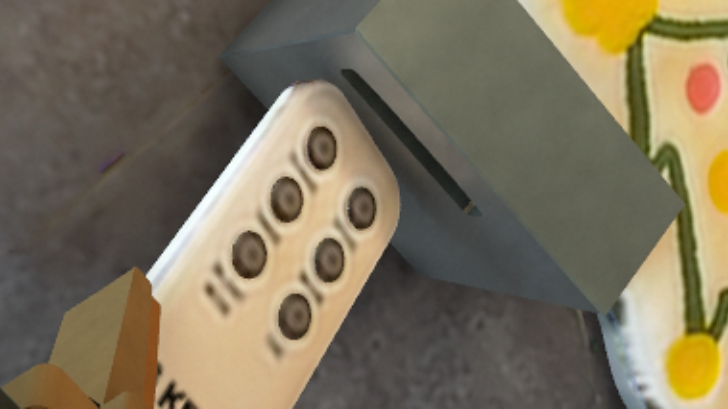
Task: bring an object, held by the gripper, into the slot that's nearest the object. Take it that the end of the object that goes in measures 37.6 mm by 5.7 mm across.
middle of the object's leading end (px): x=361, y=132
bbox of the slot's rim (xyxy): [341, 69, 480, 217]
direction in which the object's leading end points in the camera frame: [0.50, -0.64, 0.58]
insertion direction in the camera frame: [0.65, -0.69, 0.33]
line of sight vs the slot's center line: 69 deg
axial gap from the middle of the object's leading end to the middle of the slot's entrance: 0.002 m
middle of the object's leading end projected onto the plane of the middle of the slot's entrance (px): x=366, y=126
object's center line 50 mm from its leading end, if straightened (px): x=187, y=332

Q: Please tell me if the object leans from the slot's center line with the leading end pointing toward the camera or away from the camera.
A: away

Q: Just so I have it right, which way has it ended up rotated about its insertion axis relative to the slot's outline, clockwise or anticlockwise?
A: Clockwise

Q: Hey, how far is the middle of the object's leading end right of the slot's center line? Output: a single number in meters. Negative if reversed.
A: -0.009

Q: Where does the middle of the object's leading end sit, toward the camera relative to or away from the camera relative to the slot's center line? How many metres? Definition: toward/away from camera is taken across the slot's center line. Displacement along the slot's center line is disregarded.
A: away, 0.009 m
